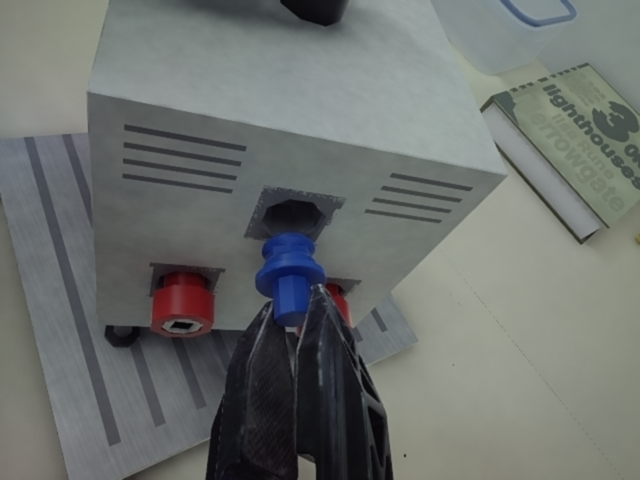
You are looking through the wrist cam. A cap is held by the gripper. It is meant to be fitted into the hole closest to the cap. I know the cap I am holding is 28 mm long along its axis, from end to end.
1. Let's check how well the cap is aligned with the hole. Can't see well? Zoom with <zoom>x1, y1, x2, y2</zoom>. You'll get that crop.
<zoom>190, 140, 410, 360</zoom>
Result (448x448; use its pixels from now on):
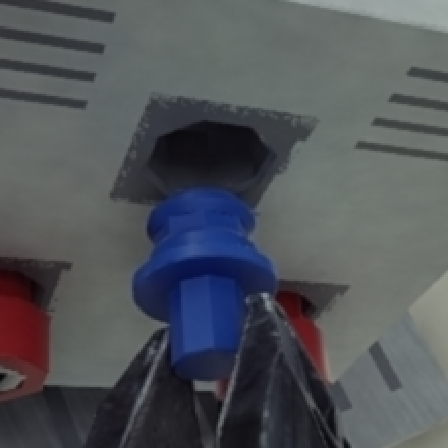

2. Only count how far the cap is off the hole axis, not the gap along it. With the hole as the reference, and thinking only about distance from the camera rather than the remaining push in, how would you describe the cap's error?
Further from the camera than the target

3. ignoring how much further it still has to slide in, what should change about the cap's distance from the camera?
make it closer

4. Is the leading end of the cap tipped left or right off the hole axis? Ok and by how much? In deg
right, 1°

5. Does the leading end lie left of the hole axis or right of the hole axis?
left

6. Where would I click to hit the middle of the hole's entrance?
(207, 161)

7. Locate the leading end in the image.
(199, 212)

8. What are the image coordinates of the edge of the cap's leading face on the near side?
(196, 183)

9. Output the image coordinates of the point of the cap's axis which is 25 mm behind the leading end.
(210, 348)

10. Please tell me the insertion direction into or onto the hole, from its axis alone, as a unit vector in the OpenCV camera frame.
[-0.11, -0.83, 0.55]

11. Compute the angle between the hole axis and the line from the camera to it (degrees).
54°

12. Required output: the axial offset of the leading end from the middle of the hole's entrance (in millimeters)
3.9 mm

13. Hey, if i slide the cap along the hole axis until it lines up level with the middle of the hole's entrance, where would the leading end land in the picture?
(198, 193)

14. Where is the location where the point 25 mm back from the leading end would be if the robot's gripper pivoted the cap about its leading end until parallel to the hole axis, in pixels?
(212, 349)
